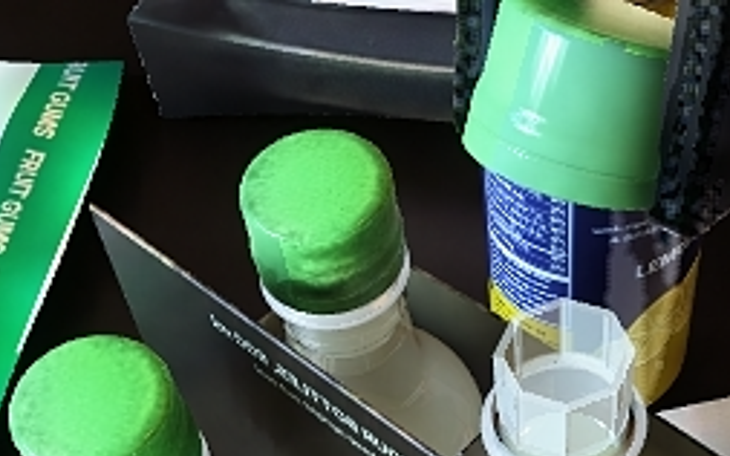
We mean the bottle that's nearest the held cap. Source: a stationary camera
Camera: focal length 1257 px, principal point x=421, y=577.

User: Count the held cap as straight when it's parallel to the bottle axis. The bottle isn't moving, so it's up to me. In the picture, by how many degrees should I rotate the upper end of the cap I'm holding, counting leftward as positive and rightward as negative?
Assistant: 16.6°
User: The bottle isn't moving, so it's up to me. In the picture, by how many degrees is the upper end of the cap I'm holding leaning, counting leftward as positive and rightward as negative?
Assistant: -16.6°
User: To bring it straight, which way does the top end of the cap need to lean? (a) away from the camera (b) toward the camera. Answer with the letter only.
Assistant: b
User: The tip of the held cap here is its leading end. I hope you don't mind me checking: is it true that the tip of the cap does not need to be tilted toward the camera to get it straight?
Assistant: Yes
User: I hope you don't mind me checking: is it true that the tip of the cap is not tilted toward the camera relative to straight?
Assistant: No
